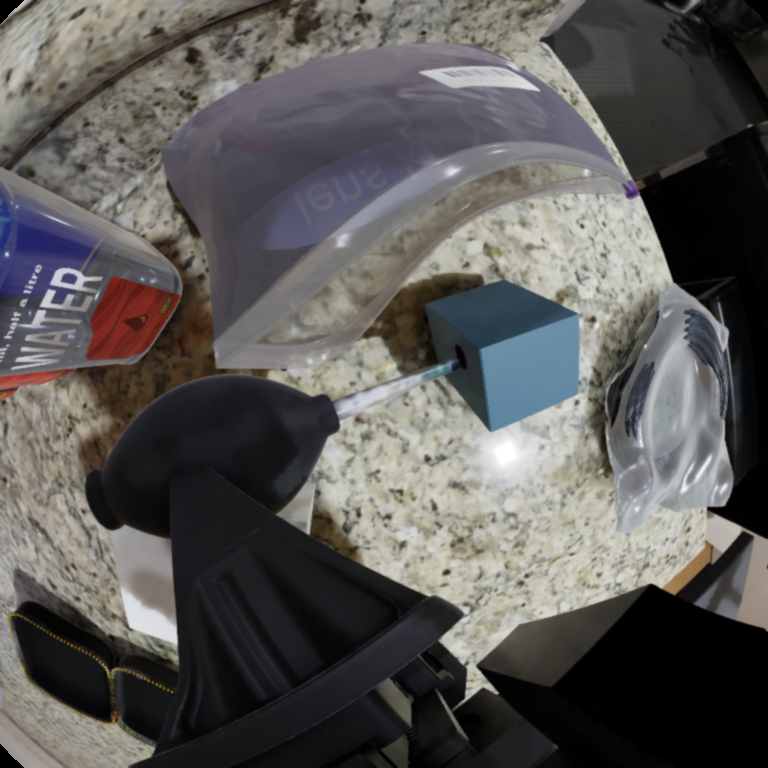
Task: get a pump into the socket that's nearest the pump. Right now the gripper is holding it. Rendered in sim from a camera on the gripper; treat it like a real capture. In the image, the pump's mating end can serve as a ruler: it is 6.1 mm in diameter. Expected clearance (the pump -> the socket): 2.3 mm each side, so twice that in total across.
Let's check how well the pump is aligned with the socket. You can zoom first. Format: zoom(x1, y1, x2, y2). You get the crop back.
zoom(380, 300, 480, 400)
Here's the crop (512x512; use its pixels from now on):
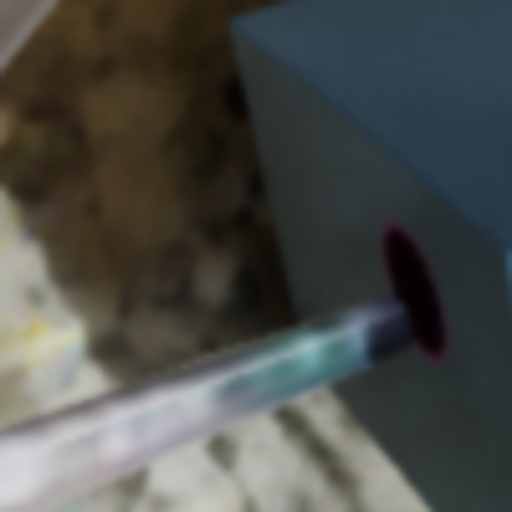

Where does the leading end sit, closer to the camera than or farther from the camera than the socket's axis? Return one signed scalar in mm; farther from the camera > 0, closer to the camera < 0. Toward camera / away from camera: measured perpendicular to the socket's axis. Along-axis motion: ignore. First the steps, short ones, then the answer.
Leading end at (405, 318), socket at (414, 292)
Gap along the axis ≈ 0.9 mm
Pushed straight in, it lands at (415, 315)
Its miss has a component of 6.3 px farther from the camera
Scale that way ≈ 3.59 px/mm
Offset = 6.3 / 3.59 = 1.8 mm
Answer: 1.8

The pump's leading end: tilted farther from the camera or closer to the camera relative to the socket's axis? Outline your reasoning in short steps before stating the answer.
If it were straight, the pump would be seen about 74° from end-on
It's seen about 59° from end-on
Its back end leans 74 - 59 = 15° closer to the camera, so its leading end points farther from the camera
Answer: Farther

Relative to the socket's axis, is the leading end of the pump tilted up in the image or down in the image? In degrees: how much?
Up, 2°

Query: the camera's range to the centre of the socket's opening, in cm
14.7 cm

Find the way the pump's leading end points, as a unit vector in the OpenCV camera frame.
[0.88, -0.34, 0.32]

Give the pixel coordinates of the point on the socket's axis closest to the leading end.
(404, 295)

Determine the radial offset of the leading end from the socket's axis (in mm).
2.5 mm
